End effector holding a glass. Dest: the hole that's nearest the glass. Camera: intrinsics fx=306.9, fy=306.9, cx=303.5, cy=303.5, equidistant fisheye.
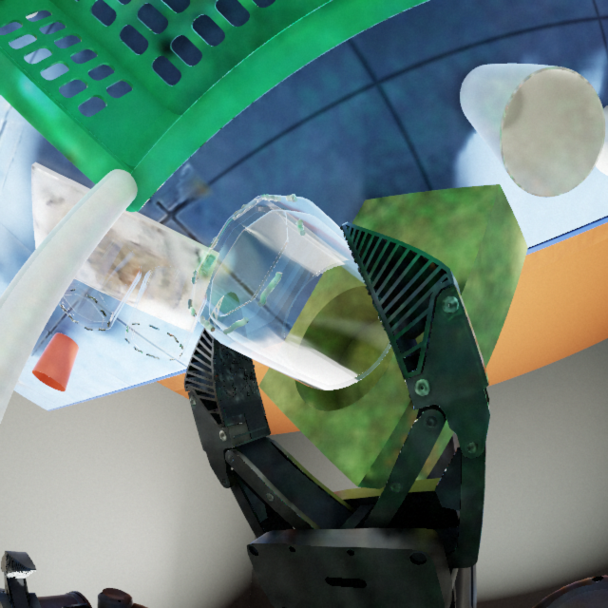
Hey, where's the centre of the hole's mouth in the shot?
(340, 344)

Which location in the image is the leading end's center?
(334, 321)

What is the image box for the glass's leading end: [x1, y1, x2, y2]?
[281, 260, 400, 390]

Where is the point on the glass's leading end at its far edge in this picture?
(294, 296)

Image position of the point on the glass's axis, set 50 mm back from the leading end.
(271, 278)

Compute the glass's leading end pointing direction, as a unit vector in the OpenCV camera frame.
[0.60, 0.40, 0.69]

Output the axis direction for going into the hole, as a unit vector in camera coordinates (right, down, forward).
[0.72, 0.48, 0.49]

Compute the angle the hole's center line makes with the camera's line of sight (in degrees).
50.5 deg

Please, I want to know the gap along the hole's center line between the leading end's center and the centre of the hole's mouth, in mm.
12.2 mm

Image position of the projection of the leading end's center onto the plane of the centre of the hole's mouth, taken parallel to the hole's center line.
(349, 331)

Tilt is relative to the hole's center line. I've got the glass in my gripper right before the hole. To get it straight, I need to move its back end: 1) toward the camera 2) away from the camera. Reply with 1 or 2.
2

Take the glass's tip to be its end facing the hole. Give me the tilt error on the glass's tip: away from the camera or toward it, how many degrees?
Away from the camera, 14.3°

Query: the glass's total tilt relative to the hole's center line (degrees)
14.3 deg
